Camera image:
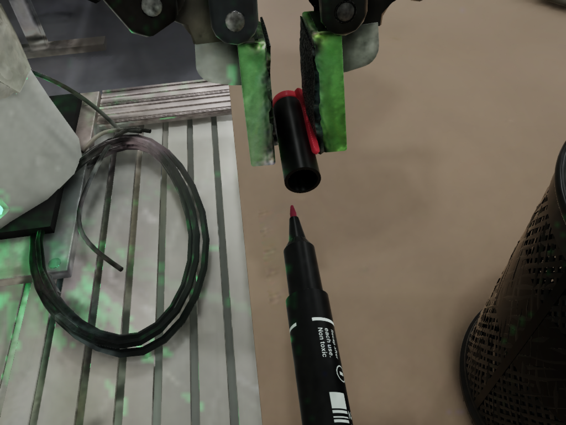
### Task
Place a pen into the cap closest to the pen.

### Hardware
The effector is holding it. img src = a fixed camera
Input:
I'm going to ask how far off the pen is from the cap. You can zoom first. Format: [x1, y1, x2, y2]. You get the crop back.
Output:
[230, 150, 380, 300]
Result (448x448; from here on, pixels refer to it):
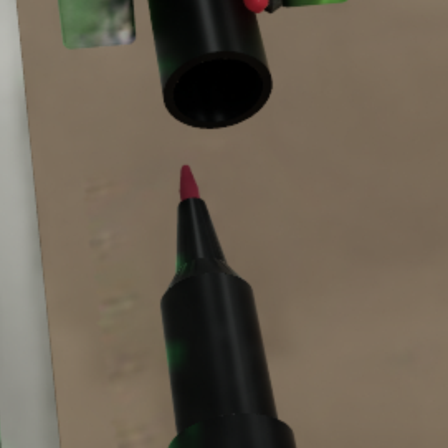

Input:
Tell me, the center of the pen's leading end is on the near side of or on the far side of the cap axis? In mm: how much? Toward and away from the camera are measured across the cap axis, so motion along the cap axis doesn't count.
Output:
3.3 mm to the far side

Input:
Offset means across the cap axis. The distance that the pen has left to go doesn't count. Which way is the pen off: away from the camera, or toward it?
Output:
away

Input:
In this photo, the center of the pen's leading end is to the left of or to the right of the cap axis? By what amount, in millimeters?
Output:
4.5 mm left

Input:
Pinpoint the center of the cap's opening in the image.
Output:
[217, 91]

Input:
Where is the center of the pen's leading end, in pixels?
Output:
[185, 165]

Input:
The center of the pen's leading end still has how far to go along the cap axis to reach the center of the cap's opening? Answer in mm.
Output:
5.8 mm

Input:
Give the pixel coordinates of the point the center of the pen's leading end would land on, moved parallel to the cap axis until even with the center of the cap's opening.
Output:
[177, 122]

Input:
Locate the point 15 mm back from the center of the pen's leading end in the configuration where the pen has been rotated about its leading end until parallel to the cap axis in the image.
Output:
[206, 289]

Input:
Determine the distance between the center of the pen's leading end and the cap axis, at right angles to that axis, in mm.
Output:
5.6
